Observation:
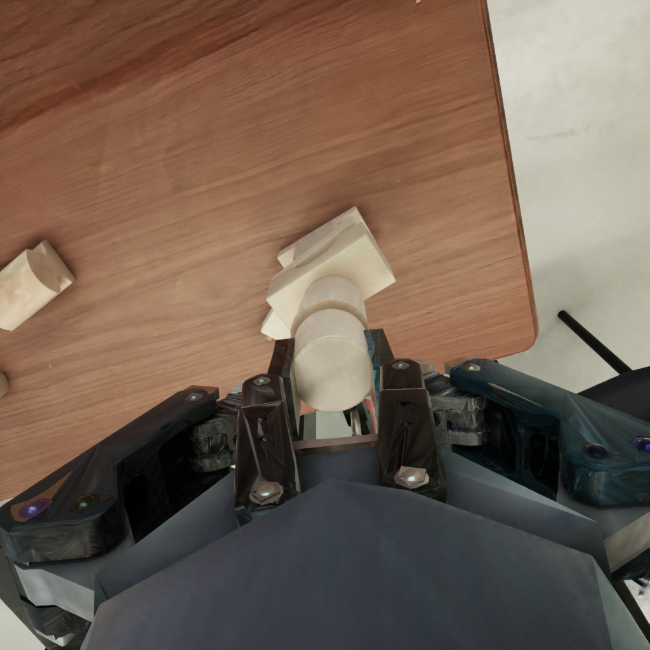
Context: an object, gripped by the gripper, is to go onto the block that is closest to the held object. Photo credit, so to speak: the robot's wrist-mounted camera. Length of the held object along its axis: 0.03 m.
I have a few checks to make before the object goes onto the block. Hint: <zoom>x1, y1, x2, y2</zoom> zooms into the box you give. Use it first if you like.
<zoom>250, 250, 420, 420</zoom>
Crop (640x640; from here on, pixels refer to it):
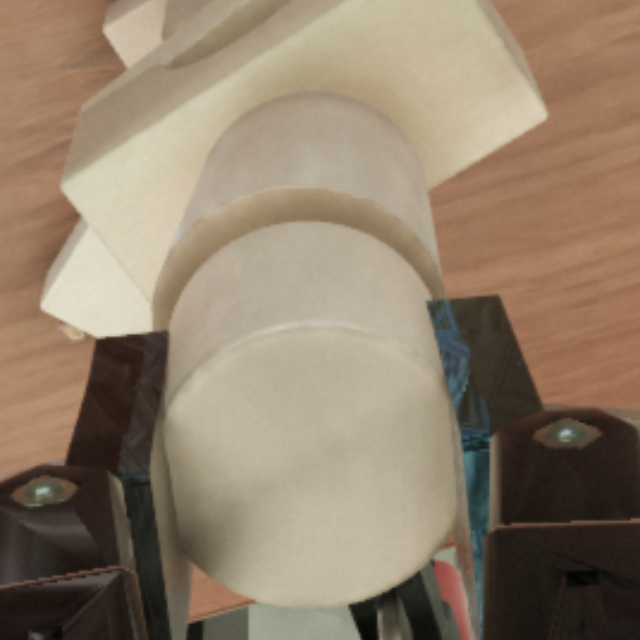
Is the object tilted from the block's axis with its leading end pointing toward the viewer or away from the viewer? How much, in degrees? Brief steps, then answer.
If it were straight, the object would be seen about 28° from end-on
It's seen about 21° from end-on
Its back end leans 28 - 21 = 7° toward the viewer, so its leading end points away from the viewer
So: away, 7°
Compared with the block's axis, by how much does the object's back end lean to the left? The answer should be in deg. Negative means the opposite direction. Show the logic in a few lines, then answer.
Leading end at (304, 349)
30 mm back along its center line: (313, 472)
If it were straight, that would be at (312, 503)
The difference has a component of 2.8 px to the right
At about 11.17 px/mm, that's 2.8 / 11.17 = 0.3 mm
Its back end leans asin(0.3 / 30) = 1° that way, so its leading end points to the left
So: -1
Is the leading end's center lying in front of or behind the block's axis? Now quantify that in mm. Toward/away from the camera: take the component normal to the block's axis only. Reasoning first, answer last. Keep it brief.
Leading end at (304, 349), block at (299, 323)
Gap along the axis ≈ 2.6 mm
Pushed straight on, it lands at (303, 338)
Its miss has a component of 14.9 px away from the viewer
Scale that way ≈ 8.44 px/mm
Offset = 14.9 / 8.44 = 1.8 mm
So: behind, 1.8 mm
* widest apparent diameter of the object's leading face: 275 px
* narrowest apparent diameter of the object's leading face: 252 px
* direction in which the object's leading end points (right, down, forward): [-0.02, -0.33, 0.94]
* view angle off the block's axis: 27°
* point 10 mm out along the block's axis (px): (301, 368)
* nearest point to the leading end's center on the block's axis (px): (299, 334)
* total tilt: 6°
